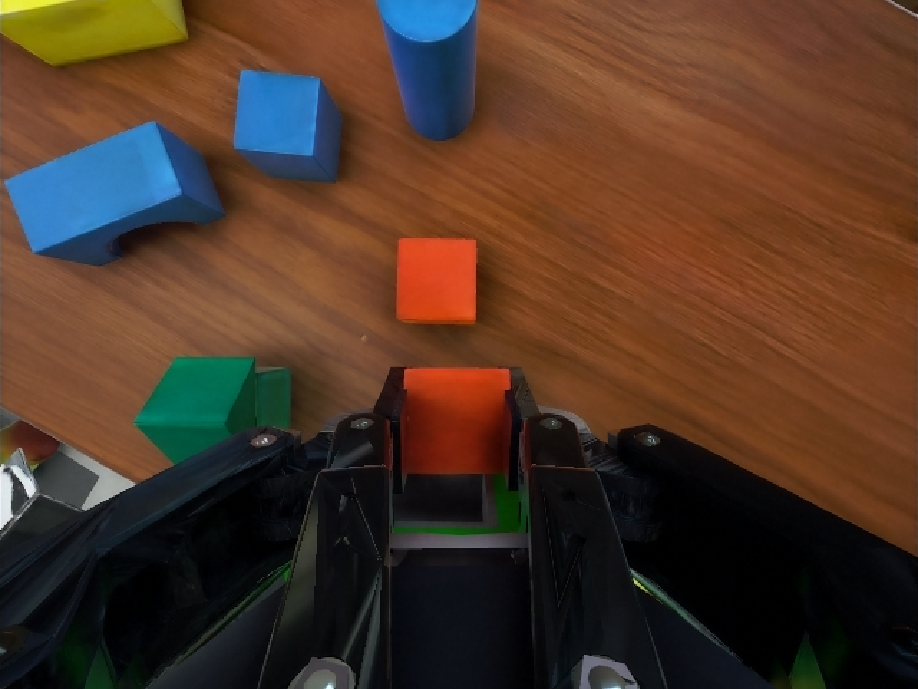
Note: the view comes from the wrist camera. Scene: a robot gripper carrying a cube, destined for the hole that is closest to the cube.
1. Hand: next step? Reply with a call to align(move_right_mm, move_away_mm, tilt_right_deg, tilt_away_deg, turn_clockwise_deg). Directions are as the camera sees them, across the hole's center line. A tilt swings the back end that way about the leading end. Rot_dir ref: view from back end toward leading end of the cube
align(-6.4, -6.9, 0, -16, 2)

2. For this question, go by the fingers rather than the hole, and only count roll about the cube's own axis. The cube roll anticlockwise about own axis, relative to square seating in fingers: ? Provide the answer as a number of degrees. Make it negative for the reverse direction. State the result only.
1

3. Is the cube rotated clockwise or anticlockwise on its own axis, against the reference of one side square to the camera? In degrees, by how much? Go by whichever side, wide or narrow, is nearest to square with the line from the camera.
1 degree anticlockwise

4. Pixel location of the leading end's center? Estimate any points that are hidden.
[455, 462]

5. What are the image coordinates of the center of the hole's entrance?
[434, 487]

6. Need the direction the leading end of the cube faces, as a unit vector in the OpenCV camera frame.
[0.00, 1.00, -0.06]

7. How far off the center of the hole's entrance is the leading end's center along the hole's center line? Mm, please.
4.4 mm

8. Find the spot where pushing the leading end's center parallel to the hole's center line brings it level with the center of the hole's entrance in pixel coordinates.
[455, 475]
